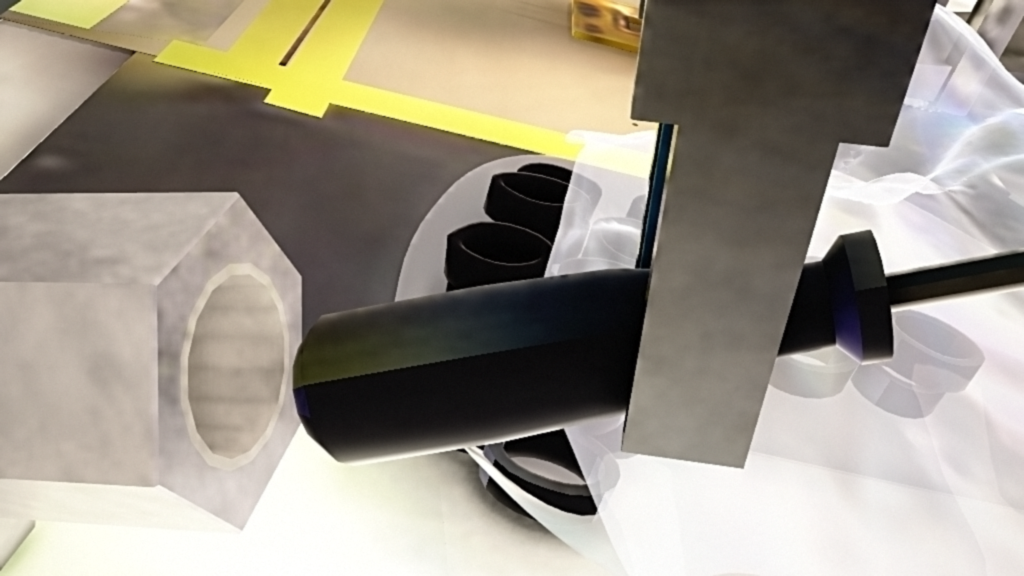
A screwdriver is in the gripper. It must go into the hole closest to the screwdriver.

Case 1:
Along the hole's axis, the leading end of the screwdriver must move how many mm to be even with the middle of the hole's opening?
13.9 mm
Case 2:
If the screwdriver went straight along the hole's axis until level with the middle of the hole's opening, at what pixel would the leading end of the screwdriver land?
(247,388)
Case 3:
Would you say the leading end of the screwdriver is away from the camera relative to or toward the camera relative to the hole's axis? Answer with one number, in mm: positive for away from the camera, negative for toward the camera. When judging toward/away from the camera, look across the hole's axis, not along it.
+2.8
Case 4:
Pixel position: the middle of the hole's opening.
(241,364)
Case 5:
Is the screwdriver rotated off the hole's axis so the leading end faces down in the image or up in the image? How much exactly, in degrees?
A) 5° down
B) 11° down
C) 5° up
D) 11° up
B
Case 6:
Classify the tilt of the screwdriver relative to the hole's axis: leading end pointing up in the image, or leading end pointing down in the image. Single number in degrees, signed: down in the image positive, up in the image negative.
+11
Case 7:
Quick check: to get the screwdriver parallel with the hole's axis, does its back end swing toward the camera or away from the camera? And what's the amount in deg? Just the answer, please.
Away, 7°
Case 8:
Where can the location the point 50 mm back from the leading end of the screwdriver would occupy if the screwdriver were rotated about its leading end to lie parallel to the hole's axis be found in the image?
(619,401)
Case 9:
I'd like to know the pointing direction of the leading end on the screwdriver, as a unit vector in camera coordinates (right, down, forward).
[-0.94, 0.19, 0.29]
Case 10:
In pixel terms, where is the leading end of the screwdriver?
(323,390)
